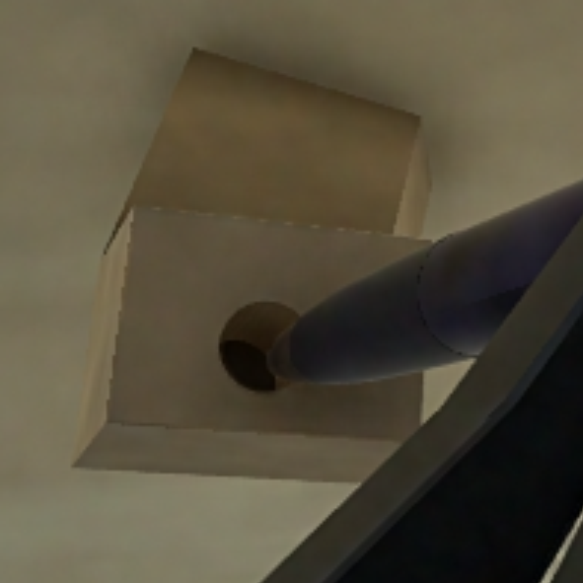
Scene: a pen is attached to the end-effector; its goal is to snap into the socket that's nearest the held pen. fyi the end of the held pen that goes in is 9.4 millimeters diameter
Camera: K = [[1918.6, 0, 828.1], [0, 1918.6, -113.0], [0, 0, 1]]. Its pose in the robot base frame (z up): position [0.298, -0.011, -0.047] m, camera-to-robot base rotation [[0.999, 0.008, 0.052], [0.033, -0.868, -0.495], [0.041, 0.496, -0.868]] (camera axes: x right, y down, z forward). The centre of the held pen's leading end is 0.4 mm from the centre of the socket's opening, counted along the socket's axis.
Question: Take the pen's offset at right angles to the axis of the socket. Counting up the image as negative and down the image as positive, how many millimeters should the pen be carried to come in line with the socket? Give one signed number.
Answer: -1.5 mm
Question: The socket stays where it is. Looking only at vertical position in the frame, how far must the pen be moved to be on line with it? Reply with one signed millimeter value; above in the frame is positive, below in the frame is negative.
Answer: +1.5 mm
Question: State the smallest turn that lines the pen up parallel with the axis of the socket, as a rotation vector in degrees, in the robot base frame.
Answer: [-5, -3, 9]
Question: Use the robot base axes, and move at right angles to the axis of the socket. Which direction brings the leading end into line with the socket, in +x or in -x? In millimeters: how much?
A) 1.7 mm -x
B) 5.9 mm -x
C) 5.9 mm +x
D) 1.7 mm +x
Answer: A
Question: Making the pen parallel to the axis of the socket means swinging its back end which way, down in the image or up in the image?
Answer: Up
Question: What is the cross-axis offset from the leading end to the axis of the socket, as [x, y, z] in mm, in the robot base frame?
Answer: [-1.7, 1.5, -0.9]
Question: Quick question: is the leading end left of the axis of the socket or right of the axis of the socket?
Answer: Right
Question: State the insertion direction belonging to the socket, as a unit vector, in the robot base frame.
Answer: [-0.42, -0.78, -0.46]
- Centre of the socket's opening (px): (266, 346)
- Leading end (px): (282, 360)
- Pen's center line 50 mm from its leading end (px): (489, 287)
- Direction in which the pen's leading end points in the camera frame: [-0.60, 0.32, 0.73]
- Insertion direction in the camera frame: [-0.47, 0.45, 0.76]
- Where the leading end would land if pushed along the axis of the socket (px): (281, 361)
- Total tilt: 10.9°
